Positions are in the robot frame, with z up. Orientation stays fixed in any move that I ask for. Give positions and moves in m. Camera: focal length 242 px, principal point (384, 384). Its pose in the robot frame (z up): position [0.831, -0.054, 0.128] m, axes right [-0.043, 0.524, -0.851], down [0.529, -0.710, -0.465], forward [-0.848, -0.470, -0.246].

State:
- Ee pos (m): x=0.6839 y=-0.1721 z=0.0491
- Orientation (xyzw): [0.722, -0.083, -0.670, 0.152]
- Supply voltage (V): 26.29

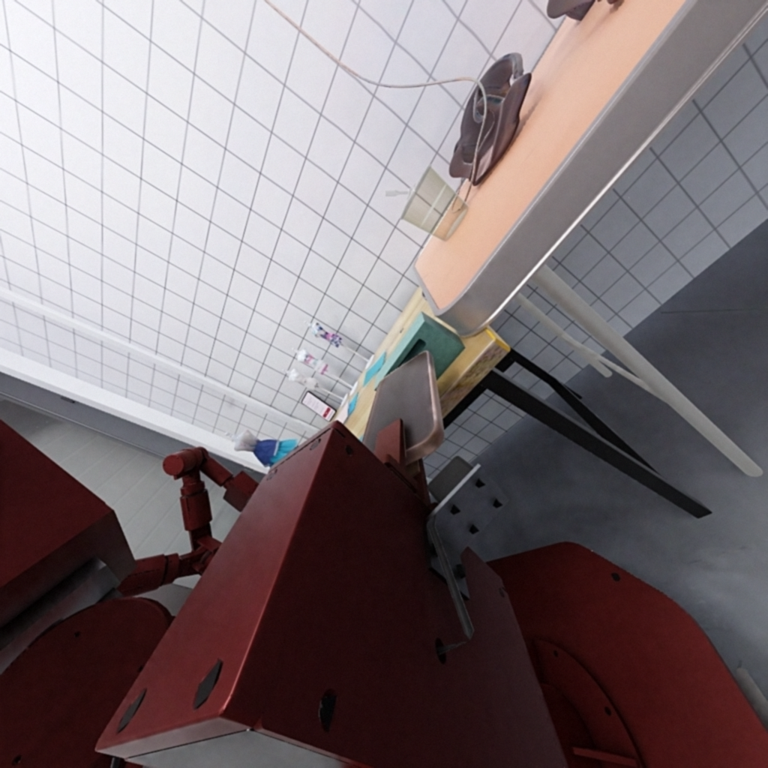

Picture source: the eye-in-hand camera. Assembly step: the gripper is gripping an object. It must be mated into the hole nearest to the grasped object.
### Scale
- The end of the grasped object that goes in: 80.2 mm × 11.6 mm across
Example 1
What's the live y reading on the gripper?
-0.1721

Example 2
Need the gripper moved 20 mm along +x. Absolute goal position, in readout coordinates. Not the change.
x=0.7039 y=-0.1721 z=0.0491

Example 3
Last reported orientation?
[0.722, -0.083, -0.670, 0.152]
